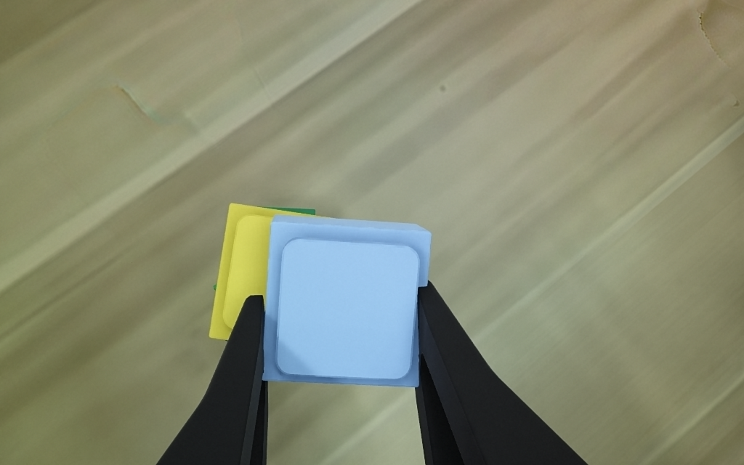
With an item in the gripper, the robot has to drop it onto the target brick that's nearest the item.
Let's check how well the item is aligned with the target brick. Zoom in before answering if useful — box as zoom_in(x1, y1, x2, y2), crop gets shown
zoom_in(150, 30, 570, 450)
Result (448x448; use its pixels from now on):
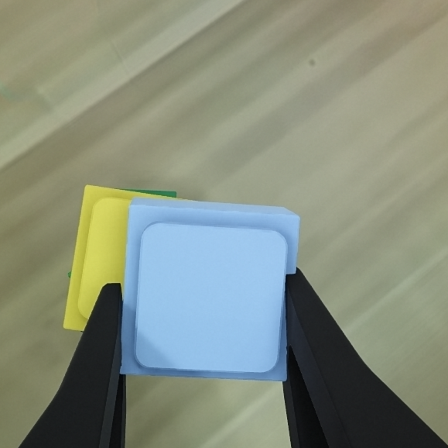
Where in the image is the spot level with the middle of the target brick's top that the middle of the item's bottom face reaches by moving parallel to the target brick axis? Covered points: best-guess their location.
[201, 278]
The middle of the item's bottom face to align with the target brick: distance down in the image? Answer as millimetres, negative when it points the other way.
-3.1
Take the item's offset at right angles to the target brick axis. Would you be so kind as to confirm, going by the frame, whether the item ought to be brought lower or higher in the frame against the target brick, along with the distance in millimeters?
Higher, 3.1 mm
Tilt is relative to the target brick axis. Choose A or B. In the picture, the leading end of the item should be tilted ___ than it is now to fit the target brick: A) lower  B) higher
A
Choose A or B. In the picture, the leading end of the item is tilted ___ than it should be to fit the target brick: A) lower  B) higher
B
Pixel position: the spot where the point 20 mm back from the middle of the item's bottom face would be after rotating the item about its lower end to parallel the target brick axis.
[214, 272]
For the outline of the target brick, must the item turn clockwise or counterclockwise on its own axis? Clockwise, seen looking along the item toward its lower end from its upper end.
Clockwise
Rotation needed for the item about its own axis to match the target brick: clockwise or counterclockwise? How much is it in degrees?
Clockwise, 4°
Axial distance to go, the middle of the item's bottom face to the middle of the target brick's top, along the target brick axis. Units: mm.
Unclear when looking along the axis: about 3 to 21 mm. A look from the side would help.
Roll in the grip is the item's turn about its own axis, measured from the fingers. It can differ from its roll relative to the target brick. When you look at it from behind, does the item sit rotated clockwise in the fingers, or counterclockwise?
clockwise
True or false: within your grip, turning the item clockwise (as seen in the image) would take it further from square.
True
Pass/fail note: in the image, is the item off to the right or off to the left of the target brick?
Off to the right
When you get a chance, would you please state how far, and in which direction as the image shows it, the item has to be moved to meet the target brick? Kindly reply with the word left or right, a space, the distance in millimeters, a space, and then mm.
left 11.7 mm
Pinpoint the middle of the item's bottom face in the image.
[204, 277]
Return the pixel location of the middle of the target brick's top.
[147, 263]
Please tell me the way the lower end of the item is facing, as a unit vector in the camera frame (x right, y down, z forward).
[-0.10, -0.10, 0.99]
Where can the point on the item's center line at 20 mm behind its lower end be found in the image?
[209, 295]
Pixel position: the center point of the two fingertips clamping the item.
[200, 292]
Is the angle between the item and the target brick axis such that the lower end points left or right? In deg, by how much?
Right, 2°
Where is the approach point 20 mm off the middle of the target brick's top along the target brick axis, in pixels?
[150, 257]
